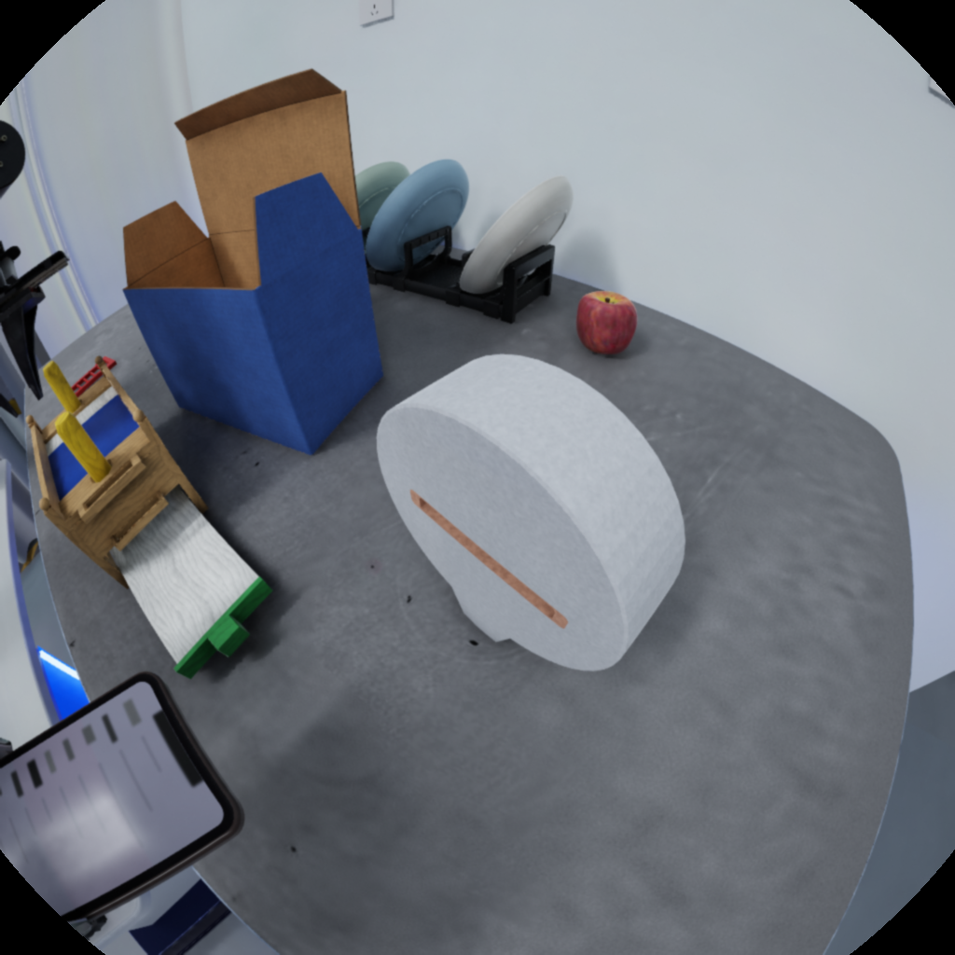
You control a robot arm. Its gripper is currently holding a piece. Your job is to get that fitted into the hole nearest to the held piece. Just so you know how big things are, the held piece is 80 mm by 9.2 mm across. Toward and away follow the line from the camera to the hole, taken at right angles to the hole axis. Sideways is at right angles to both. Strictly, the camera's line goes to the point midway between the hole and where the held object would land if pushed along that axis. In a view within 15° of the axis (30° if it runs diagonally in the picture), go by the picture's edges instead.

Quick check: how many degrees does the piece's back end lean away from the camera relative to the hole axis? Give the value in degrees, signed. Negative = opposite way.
-14
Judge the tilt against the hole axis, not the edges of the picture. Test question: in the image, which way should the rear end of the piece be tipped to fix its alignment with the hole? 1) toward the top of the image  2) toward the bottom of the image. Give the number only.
2
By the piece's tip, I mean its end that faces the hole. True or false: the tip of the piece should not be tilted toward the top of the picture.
False
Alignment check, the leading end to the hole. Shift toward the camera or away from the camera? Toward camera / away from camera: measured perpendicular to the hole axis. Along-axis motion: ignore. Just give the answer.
Toward
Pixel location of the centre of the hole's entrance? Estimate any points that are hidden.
(481, 555)
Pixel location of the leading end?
(197, 739)
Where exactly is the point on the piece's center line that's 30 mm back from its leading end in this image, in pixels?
(144, 773)
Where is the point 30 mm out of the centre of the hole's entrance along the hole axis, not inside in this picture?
(430, 600)
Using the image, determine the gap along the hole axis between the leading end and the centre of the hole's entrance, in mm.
145 mm
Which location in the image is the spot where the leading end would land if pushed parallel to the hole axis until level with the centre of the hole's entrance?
(457, 530)
